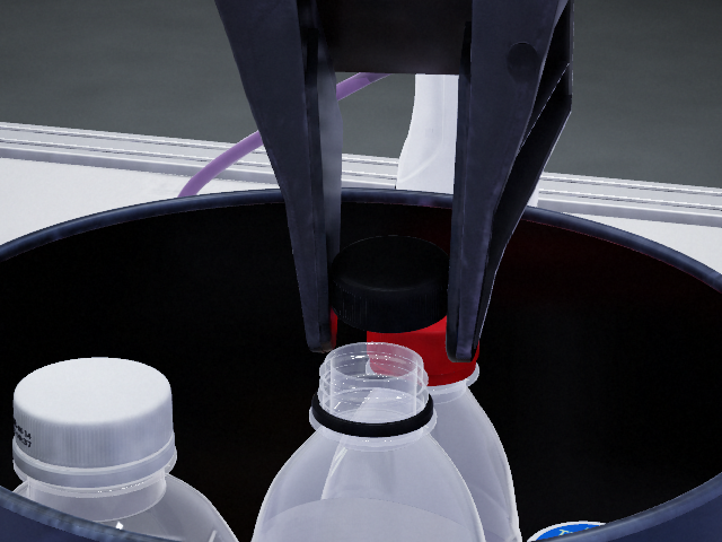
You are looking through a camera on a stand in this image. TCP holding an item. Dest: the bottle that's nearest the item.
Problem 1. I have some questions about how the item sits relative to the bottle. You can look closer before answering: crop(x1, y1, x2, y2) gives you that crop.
crop(250, 180, 490, 420)
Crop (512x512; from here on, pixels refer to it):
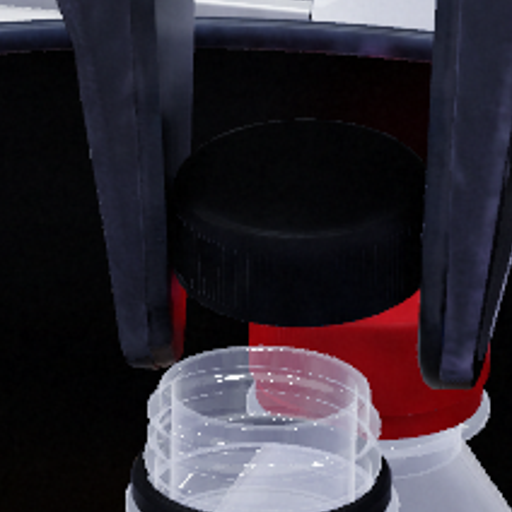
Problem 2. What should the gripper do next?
Swing the item's top 2° to the right and 8° further from the camera, pivoting on its lower end. Move the item 4 mm to the left and 2 mm nearer to the camera. Then slide it straight on.
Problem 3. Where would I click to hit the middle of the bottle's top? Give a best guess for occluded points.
(264,385)
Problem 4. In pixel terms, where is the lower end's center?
(303,262)
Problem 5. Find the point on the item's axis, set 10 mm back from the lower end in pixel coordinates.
(301,186)
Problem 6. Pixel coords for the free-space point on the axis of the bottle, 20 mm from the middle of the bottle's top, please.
(267,227)
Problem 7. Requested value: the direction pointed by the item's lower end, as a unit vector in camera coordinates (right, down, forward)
[0.03, 0.87, 0.49]
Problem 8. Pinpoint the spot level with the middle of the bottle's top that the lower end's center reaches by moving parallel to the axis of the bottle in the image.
(300,381)
